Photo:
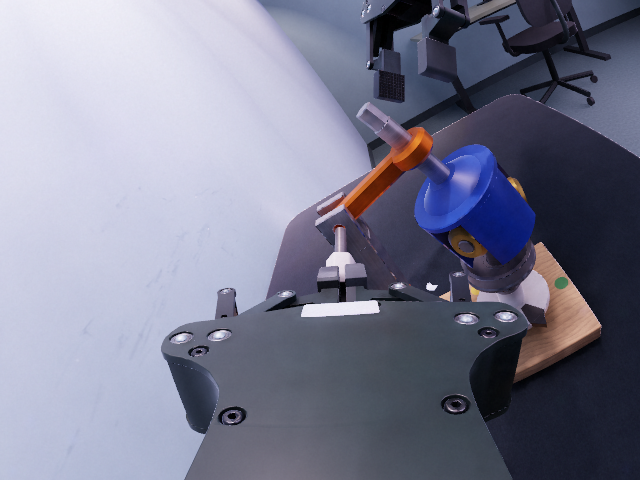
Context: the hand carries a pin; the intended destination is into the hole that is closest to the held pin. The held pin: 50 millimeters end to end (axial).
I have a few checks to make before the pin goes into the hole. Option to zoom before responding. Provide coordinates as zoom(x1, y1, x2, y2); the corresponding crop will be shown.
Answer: zoom(290, 180, 390, 280)
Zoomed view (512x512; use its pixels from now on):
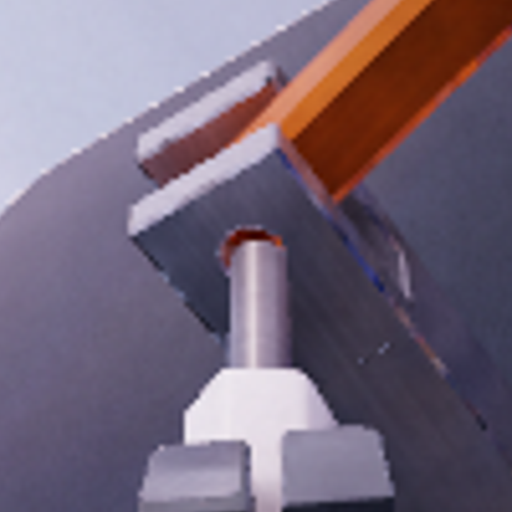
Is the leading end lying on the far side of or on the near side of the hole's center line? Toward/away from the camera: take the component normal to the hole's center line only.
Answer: near side
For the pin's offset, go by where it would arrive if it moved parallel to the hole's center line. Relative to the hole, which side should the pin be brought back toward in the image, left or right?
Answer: Left
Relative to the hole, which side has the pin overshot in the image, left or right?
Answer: Right
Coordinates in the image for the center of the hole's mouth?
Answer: [250, 253]
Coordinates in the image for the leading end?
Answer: [258, 259]
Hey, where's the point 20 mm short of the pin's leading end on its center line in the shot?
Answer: [259, 368]
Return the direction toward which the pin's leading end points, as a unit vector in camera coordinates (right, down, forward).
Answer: [0.05, -0.56, 0.83]
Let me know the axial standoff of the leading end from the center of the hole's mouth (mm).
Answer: 5
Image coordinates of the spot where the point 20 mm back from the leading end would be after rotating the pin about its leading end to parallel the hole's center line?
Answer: [259, 369]
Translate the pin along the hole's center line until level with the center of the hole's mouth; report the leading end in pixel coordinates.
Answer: [258, 234]
